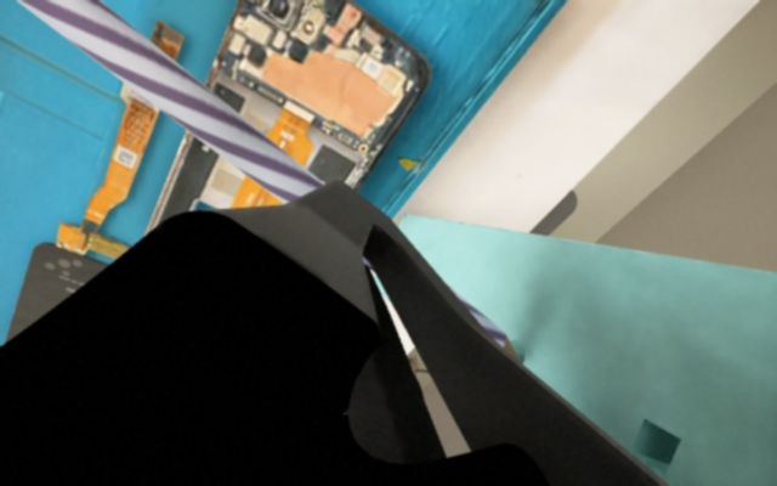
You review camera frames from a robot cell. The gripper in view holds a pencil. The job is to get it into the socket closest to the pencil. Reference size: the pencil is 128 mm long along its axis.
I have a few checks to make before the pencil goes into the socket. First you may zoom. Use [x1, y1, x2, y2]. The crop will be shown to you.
[450, 310, 580, 440]
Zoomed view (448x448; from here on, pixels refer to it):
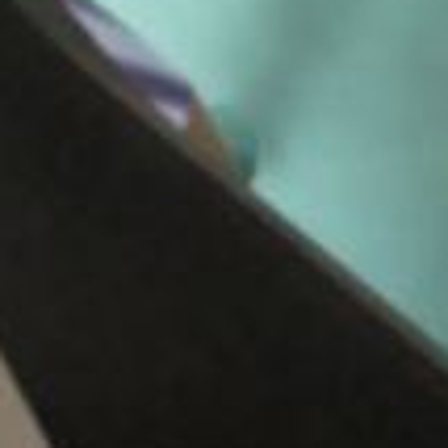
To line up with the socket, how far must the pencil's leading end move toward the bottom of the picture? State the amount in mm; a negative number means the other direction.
-1
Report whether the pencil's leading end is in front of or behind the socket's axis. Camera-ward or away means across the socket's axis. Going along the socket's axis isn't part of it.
In front
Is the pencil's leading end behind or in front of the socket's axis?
In front
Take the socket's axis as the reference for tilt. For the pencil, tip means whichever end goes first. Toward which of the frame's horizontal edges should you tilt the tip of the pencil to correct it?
Toward the top edge
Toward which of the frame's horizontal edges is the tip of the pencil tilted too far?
Toward the bottom edge
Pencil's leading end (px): [221, 175]
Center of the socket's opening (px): [210, 161]
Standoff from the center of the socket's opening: 3 mm
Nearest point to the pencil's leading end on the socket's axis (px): [182, 149]
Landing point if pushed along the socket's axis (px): [250, 187]
